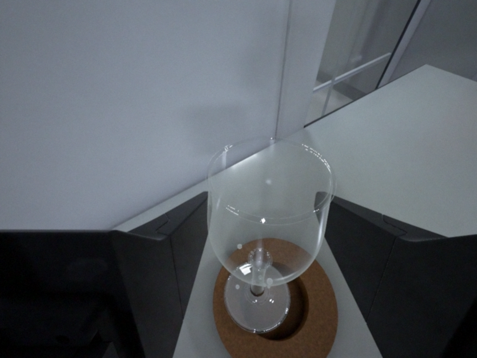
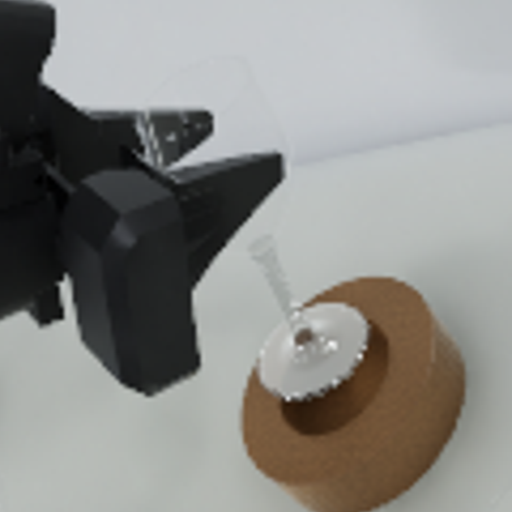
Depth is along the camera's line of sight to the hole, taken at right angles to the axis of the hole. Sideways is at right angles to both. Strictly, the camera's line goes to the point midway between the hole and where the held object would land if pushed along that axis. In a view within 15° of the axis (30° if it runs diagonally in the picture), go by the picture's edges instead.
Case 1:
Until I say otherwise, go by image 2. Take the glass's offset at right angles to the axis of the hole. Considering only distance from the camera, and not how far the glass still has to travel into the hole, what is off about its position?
It is too far from the camera
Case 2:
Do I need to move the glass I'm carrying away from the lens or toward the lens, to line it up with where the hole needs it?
I need to move it toward the lens.
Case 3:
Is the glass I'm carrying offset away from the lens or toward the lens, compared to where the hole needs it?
It's offset away from the lens.
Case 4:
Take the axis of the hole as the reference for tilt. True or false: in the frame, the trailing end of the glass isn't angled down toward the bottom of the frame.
True
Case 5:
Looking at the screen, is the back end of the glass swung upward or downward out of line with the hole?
upward
